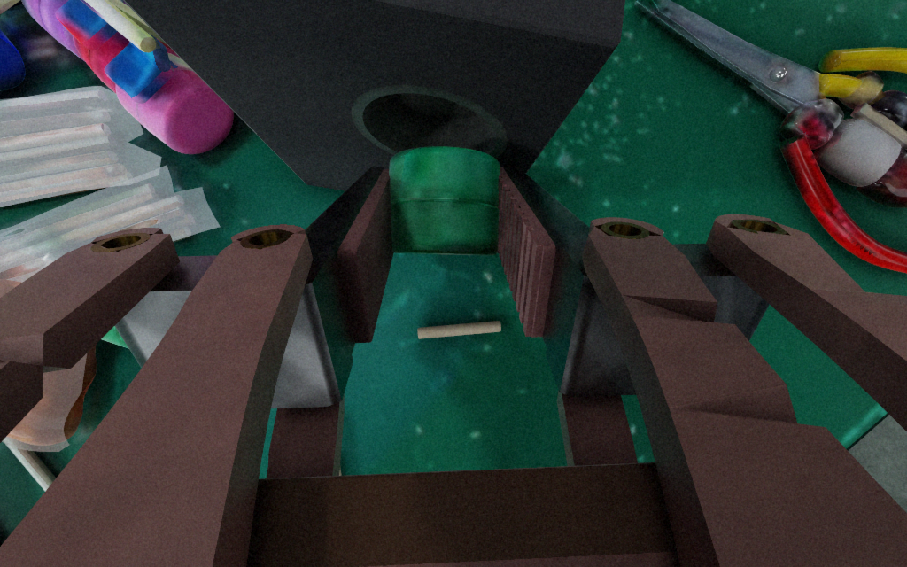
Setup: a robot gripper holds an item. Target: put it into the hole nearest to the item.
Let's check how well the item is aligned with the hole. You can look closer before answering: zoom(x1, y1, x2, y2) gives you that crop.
zoom(320, 40, 660, 380)
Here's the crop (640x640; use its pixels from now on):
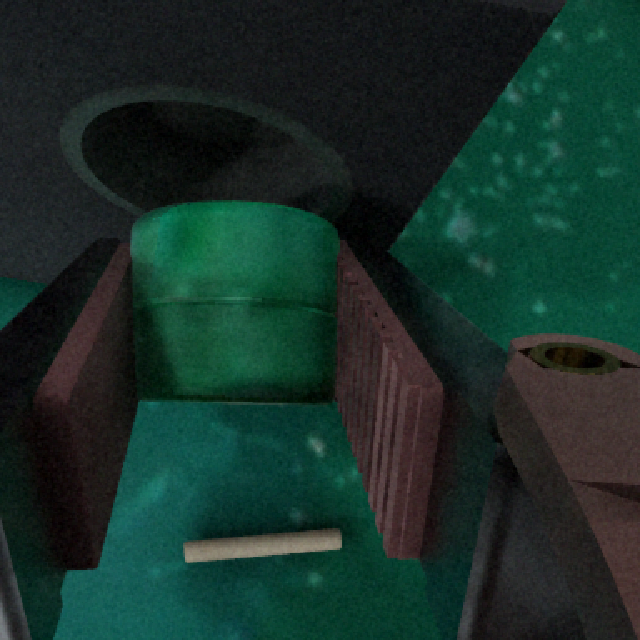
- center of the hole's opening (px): (208, 178)
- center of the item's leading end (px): (235, 229)
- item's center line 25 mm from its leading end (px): (232, 393)
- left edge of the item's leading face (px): (131, 224)
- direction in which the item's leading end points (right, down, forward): [0.02, -1.00, -0.07]
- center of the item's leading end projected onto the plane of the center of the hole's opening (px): (241, 192)
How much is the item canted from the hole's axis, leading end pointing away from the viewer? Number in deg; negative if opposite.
-7.9
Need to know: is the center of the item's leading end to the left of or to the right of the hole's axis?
right
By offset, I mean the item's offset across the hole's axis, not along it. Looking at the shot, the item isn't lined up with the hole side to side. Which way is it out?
Right
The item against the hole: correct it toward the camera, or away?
toward the camera
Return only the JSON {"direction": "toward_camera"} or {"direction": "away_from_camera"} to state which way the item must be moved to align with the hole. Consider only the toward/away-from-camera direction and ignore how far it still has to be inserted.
{"direction": "toward_camera"}
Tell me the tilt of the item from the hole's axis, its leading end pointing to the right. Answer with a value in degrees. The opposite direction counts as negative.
-8.1
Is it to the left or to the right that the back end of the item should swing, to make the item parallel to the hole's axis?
left
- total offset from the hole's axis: 5.8 mm
